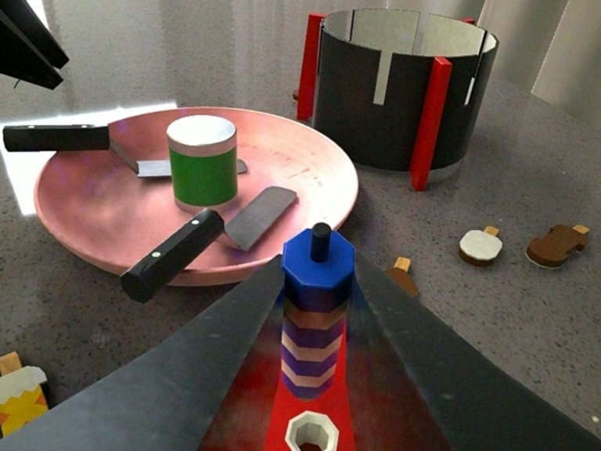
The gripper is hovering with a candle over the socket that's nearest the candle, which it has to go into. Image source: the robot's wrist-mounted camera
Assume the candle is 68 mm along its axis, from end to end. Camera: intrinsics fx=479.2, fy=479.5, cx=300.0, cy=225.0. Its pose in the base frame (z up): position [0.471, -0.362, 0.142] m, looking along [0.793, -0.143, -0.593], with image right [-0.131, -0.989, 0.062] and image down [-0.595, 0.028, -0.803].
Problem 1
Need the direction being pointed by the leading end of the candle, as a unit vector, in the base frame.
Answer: [0.25, -0.07, -0.97]

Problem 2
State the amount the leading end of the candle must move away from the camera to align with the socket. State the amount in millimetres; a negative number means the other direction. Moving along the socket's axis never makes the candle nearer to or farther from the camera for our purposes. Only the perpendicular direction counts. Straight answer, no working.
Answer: -3.8

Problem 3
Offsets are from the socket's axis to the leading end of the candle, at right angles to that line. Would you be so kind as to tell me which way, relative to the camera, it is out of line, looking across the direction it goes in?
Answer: Away from the camera

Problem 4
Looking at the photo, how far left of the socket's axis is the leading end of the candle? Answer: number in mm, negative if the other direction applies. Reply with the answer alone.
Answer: 3.3

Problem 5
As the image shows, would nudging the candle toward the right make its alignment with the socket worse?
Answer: No

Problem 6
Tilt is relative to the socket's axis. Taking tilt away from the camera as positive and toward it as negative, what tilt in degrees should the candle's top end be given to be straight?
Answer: +15°

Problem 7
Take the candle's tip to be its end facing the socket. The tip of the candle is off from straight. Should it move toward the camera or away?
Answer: toward

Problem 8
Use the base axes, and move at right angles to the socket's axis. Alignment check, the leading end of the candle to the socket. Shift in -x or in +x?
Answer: -x

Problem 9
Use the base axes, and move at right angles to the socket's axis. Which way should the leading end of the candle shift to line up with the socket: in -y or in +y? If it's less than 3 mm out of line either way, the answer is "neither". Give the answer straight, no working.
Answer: neither

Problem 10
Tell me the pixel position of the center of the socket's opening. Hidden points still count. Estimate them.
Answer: [312, 435]

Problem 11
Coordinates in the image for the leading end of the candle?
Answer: [305, 390]

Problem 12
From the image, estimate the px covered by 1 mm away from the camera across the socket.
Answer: 3.5

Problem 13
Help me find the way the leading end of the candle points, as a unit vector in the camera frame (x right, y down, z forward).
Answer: [-0.03, 0.63, 0.78]

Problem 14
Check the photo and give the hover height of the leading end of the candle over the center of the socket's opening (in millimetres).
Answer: 14.1 mm

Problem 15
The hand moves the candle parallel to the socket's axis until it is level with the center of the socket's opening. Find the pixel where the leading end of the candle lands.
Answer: [302, 420]
